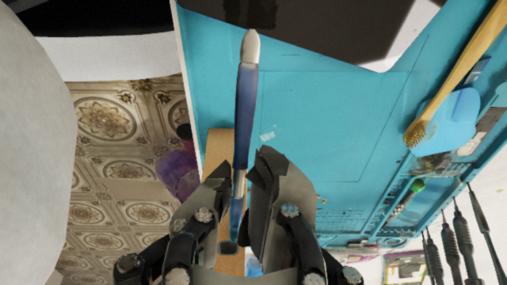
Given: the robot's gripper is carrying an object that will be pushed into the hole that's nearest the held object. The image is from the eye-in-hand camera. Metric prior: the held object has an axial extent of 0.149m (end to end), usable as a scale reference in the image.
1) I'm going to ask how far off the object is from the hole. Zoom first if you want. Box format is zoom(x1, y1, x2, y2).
zoom(170, 185, 270, 285)
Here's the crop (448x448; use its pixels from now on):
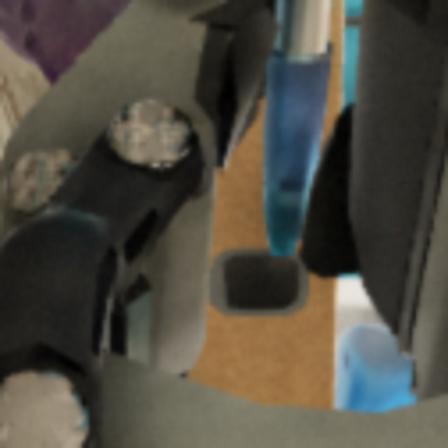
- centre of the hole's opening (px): (259, 281)
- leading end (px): (282, 252)
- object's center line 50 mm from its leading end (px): (301, 41)
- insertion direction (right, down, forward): [-0.03, 0.66, 0.75]
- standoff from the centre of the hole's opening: 7.3 mm
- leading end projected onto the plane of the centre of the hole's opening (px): (283, 272)

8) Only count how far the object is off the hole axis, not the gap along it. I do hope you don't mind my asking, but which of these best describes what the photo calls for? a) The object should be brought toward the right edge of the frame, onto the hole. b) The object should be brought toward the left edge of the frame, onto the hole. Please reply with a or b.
b

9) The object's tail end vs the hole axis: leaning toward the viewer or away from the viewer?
away

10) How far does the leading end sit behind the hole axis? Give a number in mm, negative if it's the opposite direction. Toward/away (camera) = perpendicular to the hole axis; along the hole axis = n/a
+1.1

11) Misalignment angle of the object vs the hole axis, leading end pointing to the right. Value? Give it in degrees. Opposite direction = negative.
-4

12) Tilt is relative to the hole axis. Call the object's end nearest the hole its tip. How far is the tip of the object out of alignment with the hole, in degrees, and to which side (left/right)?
4 degrees, left
